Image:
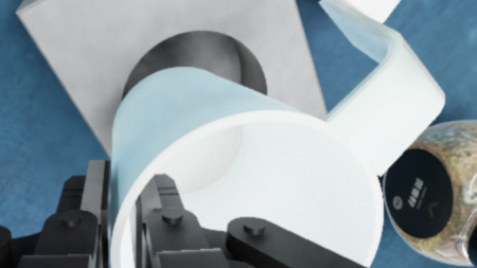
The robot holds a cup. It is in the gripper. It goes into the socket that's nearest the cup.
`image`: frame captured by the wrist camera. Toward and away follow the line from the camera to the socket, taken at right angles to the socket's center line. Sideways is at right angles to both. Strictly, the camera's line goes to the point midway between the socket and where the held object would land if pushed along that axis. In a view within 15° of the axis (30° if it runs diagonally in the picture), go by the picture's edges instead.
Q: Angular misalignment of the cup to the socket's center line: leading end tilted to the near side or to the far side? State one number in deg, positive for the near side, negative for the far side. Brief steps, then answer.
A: Leading end at [180, 135]
50 mm back along its center line: [205, 175]
If it were straight, that would be at [207, 187]
The difference has a component of 11.1 px to the near side
At about 2.12 px/mm, that's 11.1 / 2.12 = 5.2 mm
Its back end leans asin(5.2 / 50) = 6° that way, so its leading end points to the far side
Answer: -6
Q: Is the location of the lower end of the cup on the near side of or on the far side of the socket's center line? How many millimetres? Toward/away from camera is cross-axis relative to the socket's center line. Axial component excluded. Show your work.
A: Leading end at [180, 135], socket at [196, 107]
Gap along the axis ≈ 6.3 mm
Pushed straight in, it lands at [177, 130]
Its miss has a component of 9.3 px to the far side
Scale that way ≈ 1.8 px/mm
Offset = 9.3 / 1.8 = 5.2 mm
Answer: Far side, 5.2 mm
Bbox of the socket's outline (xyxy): [121, 30, 267, 173]
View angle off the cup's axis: 21 deg
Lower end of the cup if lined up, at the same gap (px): [199, 112]
